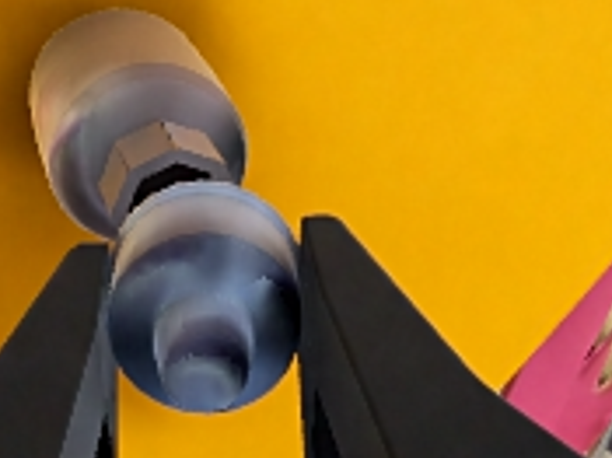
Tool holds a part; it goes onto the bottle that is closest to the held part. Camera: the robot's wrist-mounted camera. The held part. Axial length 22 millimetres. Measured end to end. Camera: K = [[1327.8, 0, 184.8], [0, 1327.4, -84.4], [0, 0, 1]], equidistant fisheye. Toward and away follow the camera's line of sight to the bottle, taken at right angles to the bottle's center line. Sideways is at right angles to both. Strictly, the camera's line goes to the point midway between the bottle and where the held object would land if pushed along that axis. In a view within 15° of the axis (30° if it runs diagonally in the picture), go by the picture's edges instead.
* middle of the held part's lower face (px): (207, 271)
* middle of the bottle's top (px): (177, 210)
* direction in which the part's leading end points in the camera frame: [0.02, -0.10, 0.99]
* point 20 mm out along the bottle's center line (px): (223, 302)
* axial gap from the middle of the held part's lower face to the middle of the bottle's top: 12.6 mm
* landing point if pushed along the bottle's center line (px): (179, 216)
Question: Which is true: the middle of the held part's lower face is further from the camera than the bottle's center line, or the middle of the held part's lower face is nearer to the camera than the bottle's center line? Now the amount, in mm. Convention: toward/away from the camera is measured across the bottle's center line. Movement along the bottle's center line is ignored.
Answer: further, 0.7 mm
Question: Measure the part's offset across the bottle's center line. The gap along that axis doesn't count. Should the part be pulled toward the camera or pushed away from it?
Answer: pulled
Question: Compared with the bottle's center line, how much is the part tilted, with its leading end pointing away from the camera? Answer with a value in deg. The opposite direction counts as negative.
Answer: 9
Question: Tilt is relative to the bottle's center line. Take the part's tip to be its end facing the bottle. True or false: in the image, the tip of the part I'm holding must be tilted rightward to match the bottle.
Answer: False
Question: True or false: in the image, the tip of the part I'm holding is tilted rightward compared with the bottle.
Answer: True
